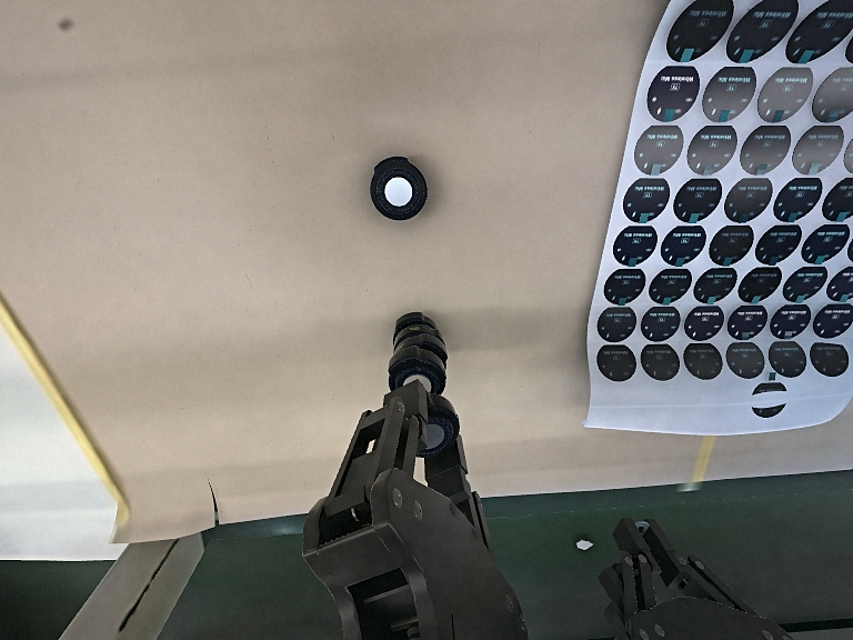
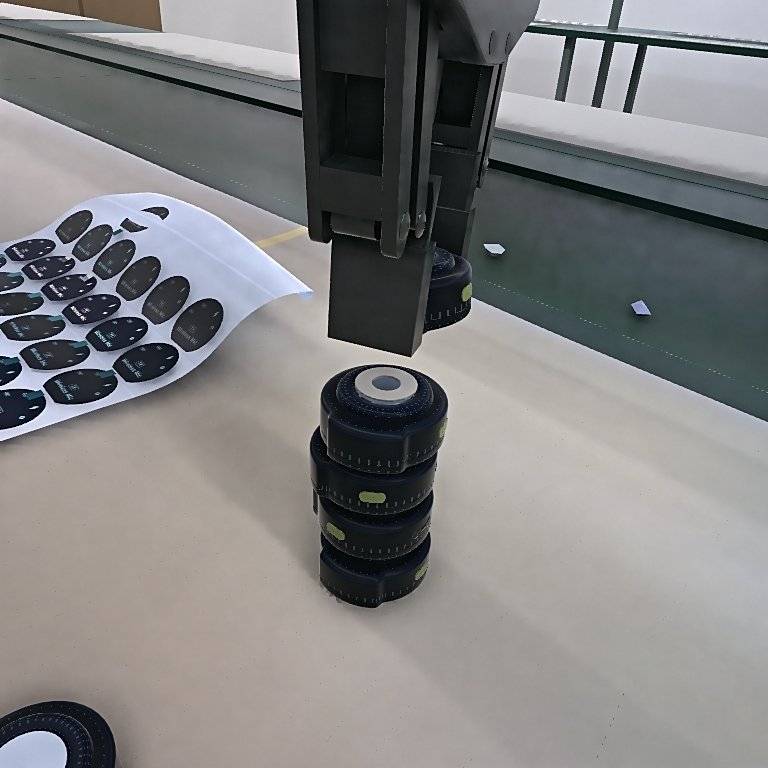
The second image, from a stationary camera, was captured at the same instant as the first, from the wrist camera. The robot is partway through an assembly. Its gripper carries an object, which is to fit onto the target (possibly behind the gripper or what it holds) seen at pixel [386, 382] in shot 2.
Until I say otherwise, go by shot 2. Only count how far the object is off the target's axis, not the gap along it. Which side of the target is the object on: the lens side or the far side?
the far side
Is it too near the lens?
No
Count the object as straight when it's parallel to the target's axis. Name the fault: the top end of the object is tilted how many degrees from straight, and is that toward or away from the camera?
5 degrees away from the camera
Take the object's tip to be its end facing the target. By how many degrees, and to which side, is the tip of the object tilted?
6° to the right
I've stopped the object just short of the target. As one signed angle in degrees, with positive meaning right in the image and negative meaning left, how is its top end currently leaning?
-6°
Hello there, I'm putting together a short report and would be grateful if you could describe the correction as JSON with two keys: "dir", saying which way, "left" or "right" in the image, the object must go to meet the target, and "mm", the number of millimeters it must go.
{"dir": "left", "mm": 2.6}
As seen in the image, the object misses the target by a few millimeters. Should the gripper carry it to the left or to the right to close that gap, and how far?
To the left, 2.6 mm
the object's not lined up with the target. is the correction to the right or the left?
to the left
